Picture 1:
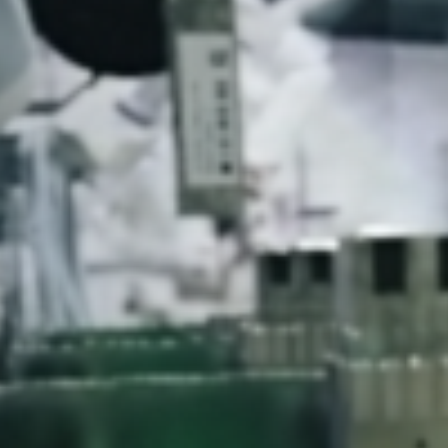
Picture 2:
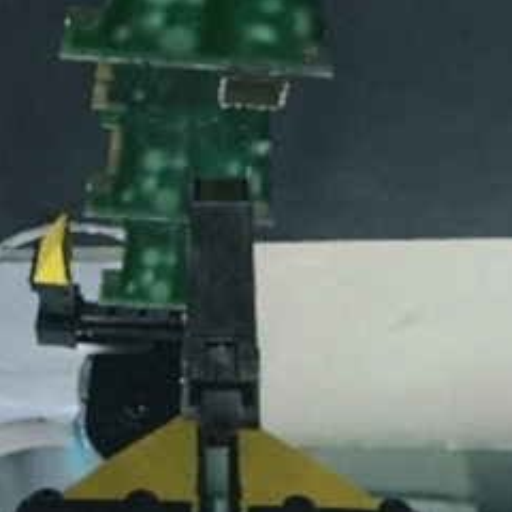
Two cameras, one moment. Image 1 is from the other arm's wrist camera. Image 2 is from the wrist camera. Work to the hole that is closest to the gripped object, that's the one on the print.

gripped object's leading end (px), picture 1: (210, 218)
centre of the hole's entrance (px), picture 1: (243, 312)
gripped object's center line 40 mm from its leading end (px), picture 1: (201, 31)
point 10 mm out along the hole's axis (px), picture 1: (241, 265)
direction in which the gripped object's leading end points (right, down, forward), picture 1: [0.04, 0.99, 0.13]
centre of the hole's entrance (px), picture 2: (253, 93)
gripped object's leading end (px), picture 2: (221, 175)
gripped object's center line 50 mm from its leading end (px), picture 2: (221, 400)
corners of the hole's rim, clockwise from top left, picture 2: (225, 77), (286, 81), (278, 108), (221, 104)
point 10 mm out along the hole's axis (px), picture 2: (254, 126)
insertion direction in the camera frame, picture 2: [0.03, -0.83, 0.55]
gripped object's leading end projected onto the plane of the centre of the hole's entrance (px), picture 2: (222, 107)
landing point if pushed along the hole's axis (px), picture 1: (214, 314)
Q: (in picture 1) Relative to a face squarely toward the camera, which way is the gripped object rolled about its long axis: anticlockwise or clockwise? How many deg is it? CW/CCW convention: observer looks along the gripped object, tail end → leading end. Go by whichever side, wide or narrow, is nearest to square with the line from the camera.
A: Can't tell exactly from this view: probably between 3 deg clockwise and 29 deg anticlockwise. A closer look or another angle would help.
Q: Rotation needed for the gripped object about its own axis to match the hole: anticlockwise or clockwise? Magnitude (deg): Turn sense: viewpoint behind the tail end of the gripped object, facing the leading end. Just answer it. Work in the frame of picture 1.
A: clockwise, 7 deg
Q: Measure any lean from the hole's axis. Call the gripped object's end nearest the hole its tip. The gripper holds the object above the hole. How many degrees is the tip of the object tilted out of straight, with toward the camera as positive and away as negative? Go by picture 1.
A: +4°
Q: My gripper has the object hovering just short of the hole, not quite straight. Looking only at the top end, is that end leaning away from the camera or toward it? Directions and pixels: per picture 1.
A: Away from the camera.
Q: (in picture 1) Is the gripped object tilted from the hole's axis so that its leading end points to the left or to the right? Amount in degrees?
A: 0 deg
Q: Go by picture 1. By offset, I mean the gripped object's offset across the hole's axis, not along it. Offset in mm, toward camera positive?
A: 7 mm
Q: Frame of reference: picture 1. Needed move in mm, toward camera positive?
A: -7 mm
